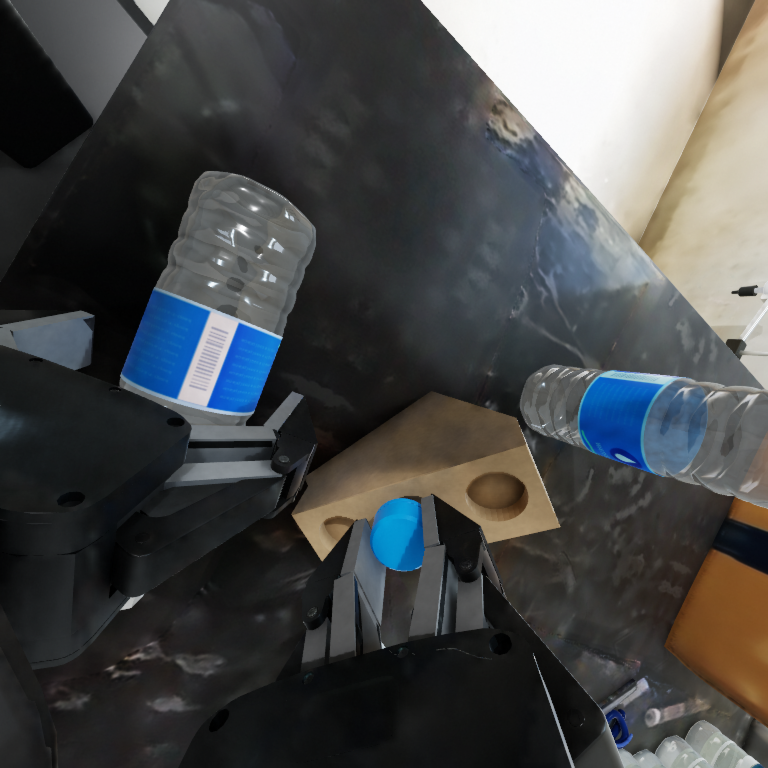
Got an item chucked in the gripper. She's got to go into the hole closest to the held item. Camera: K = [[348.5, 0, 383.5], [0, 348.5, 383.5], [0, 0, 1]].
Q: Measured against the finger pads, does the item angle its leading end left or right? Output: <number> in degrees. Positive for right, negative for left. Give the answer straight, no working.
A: 2

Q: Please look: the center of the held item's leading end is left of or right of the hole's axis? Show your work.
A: Leading end at (403, 525), hole at (414, 518)
Gap along the axis ≈ 14.0 mm
Pushed straight in, it lands at (406, 506)
Its miss has a component of 9.6 px left
Scale that way ≈ 1.87 px/mm
Offset = 9.6 / 1.87 = 5.1 mm
So: Left

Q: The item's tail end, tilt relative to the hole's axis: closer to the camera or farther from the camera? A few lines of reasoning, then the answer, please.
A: Leading end at (403, 525)
10 mm back along its center line: (402, 537)
If it were straight, that would be at (400, 540)
The difference has a component of 2.8 px closer to the camera
At about 1.61 px/mm, that's 2.8 / 1.61 = 1.7 mm
Its tail end leans asin(1.7 / 10) = 10° that way, so its leading end points farther from the camera
So: Closer

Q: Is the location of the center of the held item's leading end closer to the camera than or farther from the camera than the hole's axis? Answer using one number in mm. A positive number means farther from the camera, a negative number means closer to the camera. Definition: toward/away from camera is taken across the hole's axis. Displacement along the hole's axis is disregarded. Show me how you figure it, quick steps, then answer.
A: Leading end at (403, 525), hole at (414, 518)
Gap along the axis ≈ 14.0 mm
Pushed straight in, it lands at (406, 506)
Its miss has a component of 10.8 px closer to the camera
Scale that way ≈ 1.47 px/mm
Offset = 10.8 / 1.47 = 7.3 mm
So: -7.3

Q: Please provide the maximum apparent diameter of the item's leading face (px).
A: 60

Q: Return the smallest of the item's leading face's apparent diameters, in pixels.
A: 53

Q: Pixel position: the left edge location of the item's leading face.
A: (373, 519)

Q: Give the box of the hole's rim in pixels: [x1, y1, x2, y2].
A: [386, 495, 442, 540]

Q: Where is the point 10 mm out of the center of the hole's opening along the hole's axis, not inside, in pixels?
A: (412, 532)

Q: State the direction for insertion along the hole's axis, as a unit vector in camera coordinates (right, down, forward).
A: [0.18, -0.36, 0.92]

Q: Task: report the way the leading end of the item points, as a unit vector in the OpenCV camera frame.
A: [0.12, -0.19, 0.97]

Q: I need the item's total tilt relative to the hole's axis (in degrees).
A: 10
